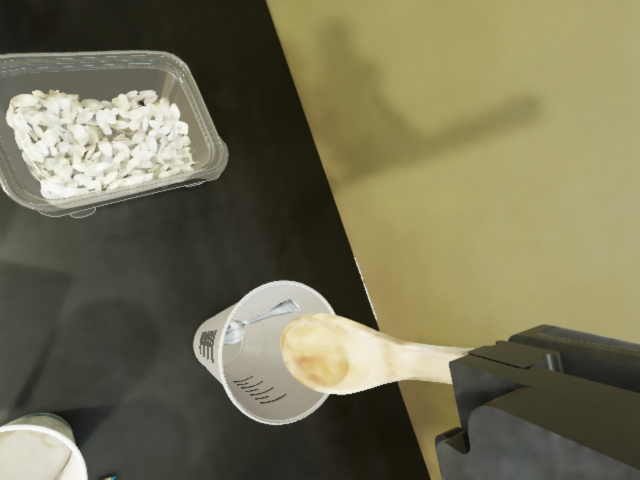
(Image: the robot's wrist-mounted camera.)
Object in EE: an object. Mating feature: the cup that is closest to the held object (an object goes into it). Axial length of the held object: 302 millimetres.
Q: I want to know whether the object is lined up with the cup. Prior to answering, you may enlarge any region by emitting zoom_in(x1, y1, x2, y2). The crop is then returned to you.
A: zoom_in(170, 120, 530, 480)
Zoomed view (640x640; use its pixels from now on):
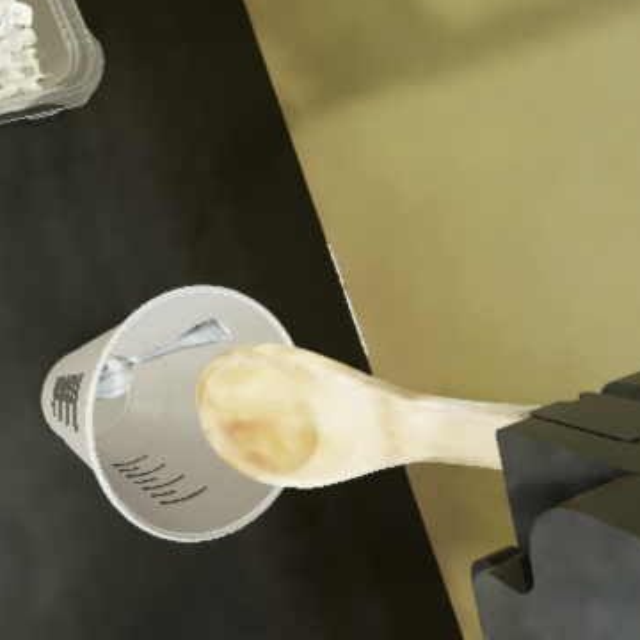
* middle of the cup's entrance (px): (209, 406)
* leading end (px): (203, 409)
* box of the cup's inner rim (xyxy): [93, 290, 304, 535]
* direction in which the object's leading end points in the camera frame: [-0.63, 0.17, 0.76]
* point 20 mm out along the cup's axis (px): (232, 409)
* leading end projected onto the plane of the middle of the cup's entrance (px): (191, 407)
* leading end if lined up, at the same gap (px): (221, 408)
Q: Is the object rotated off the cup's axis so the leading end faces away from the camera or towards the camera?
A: towards
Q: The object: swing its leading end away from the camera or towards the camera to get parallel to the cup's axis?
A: away
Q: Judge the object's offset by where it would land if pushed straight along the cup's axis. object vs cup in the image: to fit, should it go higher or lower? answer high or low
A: high
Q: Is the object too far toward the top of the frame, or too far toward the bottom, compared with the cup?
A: Too far toward the bottom
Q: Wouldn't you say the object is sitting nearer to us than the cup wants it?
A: Yes
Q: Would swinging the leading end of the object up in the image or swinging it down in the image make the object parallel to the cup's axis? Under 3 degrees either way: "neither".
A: neither
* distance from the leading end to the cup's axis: 7.7 mm
